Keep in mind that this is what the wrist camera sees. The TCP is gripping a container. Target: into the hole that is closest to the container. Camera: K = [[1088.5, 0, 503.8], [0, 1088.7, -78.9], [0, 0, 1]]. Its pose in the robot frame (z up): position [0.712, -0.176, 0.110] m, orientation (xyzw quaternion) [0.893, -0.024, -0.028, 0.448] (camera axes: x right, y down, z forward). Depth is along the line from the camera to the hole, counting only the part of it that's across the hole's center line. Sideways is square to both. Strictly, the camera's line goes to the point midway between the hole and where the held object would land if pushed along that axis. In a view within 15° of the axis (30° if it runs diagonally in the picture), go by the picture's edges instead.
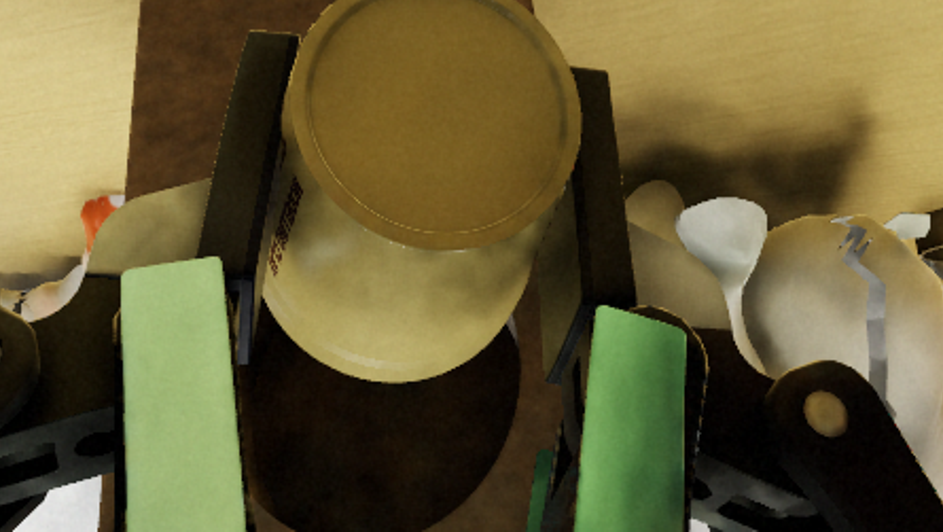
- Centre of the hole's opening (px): (367, 364)
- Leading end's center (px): (392, 229)
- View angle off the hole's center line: 18°
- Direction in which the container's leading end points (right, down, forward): [-0.20, 0.56, 0.81]
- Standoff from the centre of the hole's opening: 17 mm
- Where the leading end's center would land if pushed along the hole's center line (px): (407, 266)
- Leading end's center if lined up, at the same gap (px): (347, 334)

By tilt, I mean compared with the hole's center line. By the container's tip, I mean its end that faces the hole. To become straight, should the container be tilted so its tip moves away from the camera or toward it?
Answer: It should be tilted so its tip moves toward the camera.

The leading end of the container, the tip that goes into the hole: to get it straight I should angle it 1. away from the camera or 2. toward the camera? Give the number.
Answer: 2

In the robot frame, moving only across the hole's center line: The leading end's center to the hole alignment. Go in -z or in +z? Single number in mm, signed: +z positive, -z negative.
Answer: 17

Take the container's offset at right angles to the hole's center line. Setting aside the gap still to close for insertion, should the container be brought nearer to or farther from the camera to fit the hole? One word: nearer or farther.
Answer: nearer

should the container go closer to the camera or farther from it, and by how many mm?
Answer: closer to the camera, 11 mm

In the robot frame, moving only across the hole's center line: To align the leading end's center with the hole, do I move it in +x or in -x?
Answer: -x

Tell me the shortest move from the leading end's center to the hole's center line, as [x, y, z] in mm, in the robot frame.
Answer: [-5.3, 0.0, 16.6]

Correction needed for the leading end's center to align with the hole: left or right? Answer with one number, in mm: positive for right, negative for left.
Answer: -13

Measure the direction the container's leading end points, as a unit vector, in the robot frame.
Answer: [-0.26, -0.96, -0.03]
